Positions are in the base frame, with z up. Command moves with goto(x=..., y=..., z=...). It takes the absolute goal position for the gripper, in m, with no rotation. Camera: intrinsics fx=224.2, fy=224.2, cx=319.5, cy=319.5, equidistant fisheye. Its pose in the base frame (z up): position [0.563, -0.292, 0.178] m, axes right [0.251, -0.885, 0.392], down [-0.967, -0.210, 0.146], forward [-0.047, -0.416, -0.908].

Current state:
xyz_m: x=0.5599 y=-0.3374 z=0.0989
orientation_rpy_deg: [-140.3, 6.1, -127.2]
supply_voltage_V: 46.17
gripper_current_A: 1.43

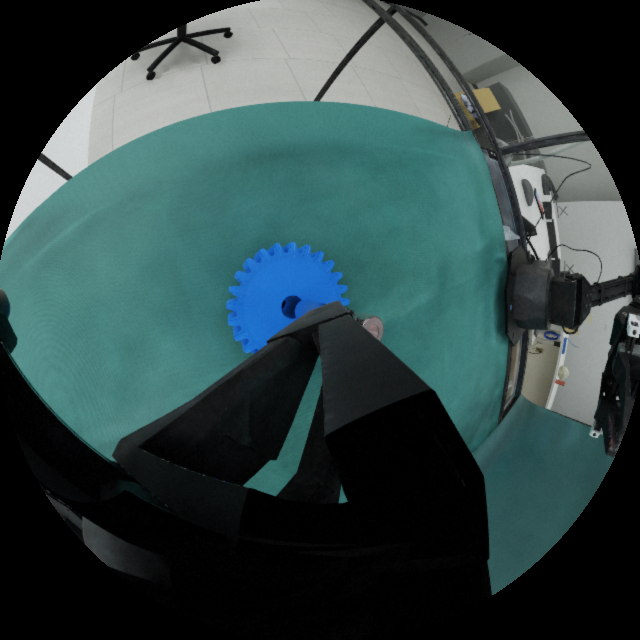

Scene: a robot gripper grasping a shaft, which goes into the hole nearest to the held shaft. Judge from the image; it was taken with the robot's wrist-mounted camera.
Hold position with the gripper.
goto(x=0.5599, y=-0.3374, z=0.0989)
